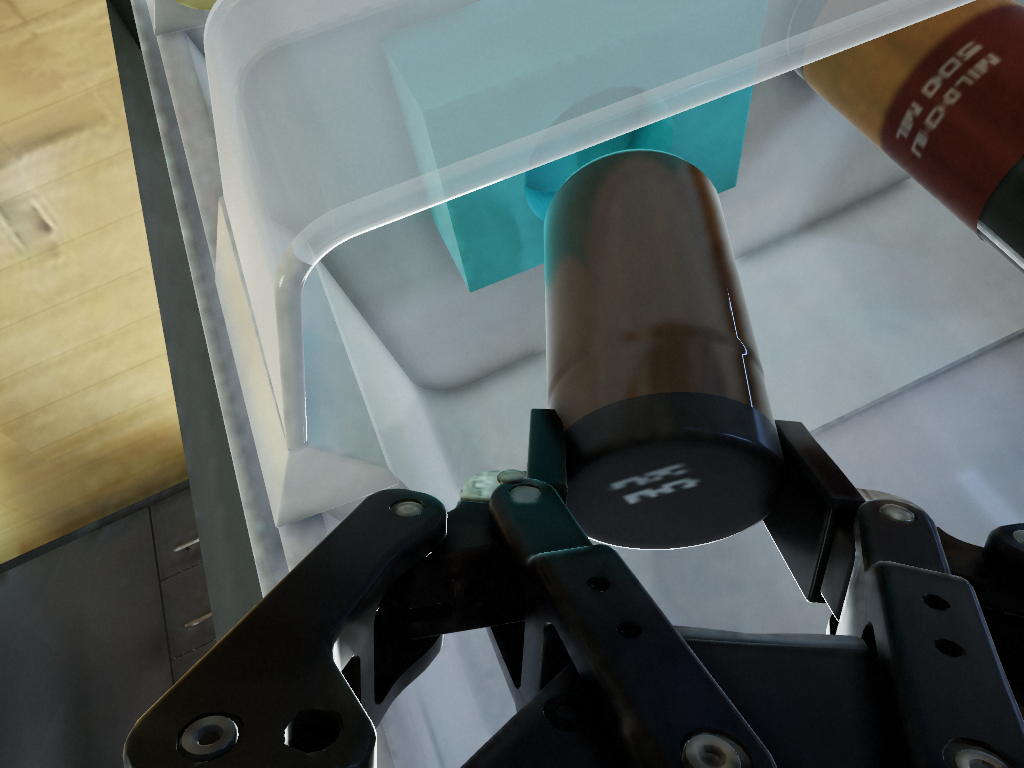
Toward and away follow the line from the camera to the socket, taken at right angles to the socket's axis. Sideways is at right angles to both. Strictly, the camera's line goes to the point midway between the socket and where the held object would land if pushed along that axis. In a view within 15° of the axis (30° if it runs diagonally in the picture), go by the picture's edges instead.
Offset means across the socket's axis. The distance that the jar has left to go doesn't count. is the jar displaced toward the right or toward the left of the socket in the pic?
toward the left

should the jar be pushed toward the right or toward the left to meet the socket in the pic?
toward the right

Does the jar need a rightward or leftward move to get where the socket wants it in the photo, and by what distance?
Rightward, 2.2 mm

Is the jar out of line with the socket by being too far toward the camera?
Yes

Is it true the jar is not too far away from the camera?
Yes

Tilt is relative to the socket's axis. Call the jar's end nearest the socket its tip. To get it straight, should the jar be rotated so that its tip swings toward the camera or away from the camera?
Toward the camera

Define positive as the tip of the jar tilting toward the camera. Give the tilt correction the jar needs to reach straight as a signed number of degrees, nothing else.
16

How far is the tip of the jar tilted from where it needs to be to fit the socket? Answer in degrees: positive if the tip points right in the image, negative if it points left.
+17°

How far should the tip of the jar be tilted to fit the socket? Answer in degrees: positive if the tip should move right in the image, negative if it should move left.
-17°

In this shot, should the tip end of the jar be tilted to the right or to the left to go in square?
It should be tilted to the left.
